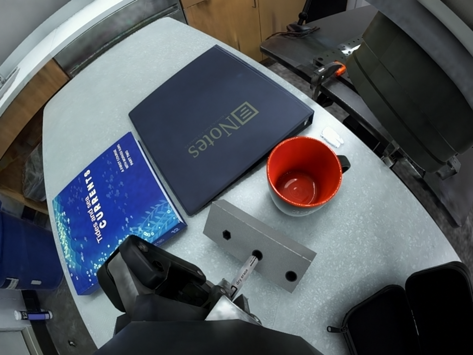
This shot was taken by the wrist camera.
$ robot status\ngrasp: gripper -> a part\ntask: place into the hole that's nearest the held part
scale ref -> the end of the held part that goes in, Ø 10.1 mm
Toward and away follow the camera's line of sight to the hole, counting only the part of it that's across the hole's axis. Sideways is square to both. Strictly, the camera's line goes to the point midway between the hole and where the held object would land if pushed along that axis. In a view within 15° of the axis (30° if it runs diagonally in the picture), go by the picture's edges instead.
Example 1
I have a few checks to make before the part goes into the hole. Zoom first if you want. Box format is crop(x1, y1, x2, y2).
crop(190, 220, 290, 320)
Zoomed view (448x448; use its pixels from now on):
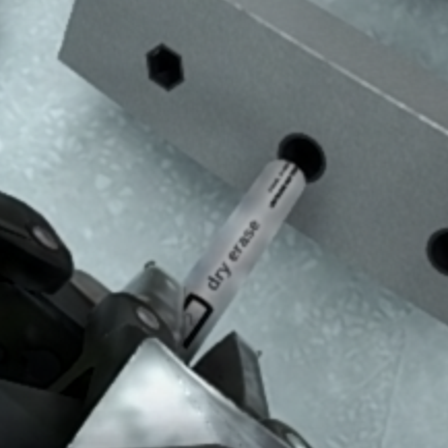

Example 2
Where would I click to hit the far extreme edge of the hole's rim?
(287, 169)

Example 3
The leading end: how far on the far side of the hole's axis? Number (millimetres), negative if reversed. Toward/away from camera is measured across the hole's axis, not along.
-4.1

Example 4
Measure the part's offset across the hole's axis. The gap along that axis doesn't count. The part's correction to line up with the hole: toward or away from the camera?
Away

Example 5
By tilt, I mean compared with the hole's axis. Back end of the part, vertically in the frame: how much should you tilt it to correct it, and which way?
13°, up

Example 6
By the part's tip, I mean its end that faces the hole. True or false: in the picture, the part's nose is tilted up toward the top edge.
True

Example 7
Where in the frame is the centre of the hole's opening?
(301, 158)

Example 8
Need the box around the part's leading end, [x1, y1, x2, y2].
[265, 158, 306, 194]

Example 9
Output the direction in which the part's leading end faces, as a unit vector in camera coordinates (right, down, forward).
[0.43, -0.25, 0.87]

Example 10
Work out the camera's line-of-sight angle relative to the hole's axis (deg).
36

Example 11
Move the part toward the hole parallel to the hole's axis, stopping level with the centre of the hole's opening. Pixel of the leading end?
(315, 153)

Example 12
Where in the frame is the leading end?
(285, 176)
